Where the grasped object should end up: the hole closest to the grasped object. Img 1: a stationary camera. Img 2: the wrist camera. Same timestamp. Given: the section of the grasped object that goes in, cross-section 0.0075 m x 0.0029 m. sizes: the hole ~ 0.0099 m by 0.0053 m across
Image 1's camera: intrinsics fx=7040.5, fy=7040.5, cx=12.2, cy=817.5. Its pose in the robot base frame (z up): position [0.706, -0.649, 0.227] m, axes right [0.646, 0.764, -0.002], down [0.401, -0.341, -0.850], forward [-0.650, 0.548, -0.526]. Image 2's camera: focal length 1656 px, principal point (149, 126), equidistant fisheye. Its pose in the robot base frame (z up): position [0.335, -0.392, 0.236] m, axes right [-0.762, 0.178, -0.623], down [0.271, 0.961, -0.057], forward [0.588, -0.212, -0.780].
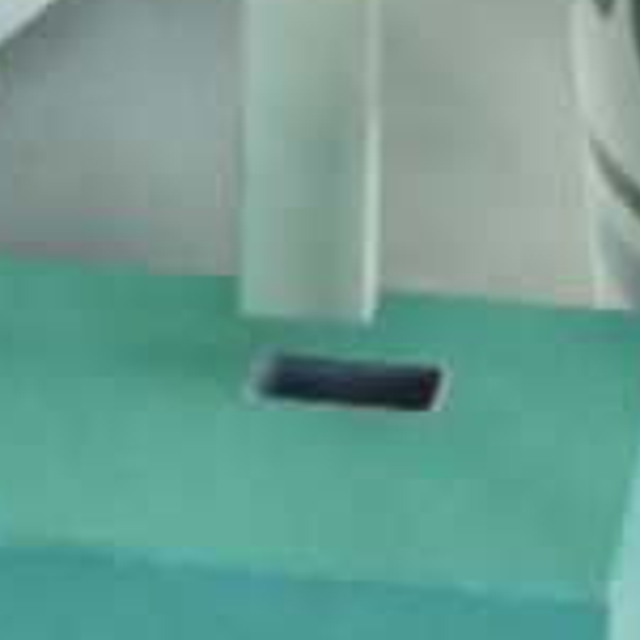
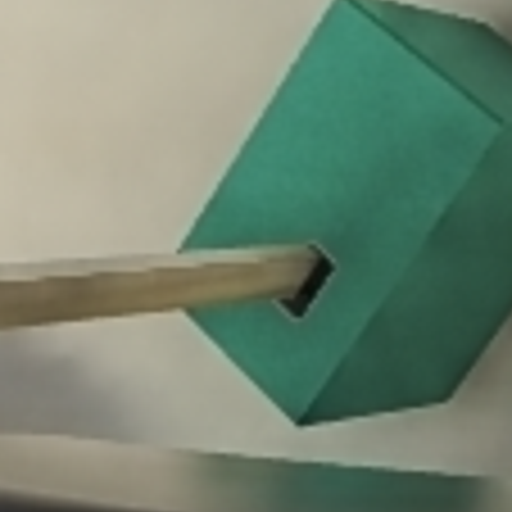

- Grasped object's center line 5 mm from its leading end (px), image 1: (308, 223)
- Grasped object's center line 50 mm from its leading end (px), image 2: (74, 293)
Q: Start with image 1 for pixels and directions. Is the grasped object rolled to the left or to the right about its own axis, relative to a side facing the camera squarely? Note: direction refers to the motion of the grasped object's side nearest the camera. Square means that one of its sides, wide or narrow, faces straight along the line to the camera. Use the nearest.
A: Left
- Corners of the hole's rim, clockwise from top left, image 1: (266, 351), (444, 367), (430, 412), (250, 396)
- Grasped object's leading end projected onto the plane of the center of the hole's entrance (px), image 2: (316, 270)
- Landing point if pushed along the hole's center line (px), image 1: (304, 374)
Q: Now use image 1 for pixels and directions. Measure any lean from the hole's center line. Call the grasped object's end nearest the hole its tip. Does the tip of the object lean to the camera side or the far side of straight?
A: It leans to the camera side, by 4.1°.
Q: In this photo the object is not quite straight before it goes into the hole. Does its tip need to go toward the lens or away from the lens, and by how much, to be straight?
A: Away from the lens, 4.1°
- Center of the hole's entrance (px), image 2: (304, 282)
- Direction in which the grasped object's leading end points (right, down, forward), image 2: [0.57, 0.02, 0.82]
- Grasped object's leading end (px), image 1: (305, 308)
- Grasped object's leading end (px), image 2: (299, 270)
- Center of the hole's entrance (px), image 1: (347, 381)
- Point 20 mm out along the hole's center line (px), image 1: (356, 49)
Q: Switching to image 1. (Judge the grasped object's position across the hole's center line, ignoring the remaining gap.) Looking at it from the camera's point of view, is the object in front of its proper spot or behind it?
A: behind
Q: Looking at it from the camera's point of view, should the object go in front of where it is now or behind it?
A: front
